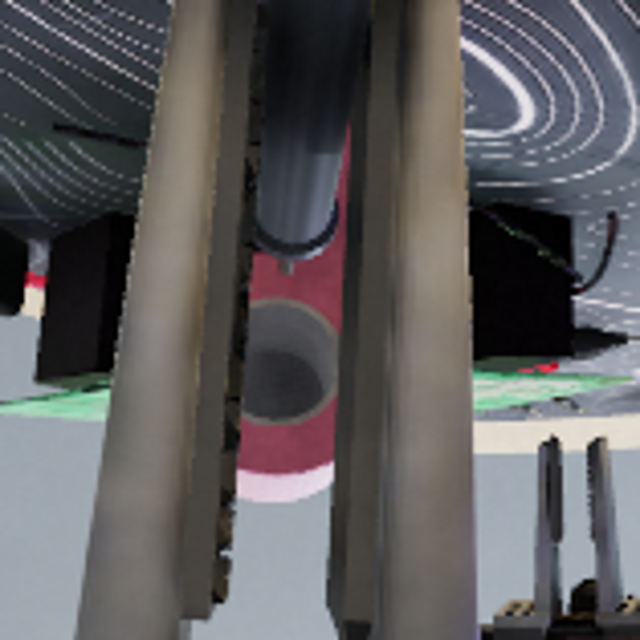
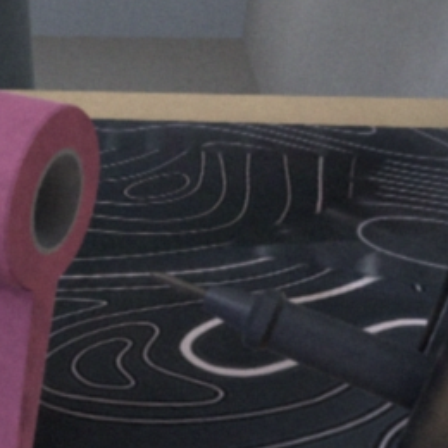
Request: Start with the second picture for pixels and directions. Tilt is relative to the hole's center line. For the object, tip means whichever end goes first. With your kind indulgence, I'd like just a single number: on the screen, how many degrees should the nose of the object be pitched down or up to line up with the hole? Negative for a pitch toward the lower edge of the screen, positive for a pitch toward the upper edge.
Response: -6°

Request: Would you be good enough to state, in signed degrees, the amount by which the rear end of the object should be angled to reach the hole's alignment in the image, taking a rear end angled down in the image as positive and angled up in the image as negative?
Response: -6°

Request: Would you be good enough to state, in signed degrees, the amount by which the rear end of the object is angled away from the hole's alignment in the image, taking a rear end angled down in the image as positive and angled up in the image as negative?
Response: +6°

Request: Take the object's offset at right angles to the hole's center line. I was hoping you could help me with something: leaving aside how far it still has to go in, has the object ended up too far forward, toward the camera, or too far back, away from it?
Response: back

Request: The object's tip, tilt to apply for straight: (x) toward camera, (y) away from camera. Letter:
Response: y

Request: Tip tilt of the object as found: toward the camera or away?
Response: As found, the tip is tilted 4° toward the camera.

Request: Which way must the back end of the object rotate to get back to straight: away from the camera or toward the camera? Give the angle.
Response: Toward the camera, 4°

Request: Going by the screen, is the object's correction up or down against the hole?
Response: The correction is up on the screen.

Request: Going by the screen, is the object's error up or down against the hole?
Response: The error is down on the screen.

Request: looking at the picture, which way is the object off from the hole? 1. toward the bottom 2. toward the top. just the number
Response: 1
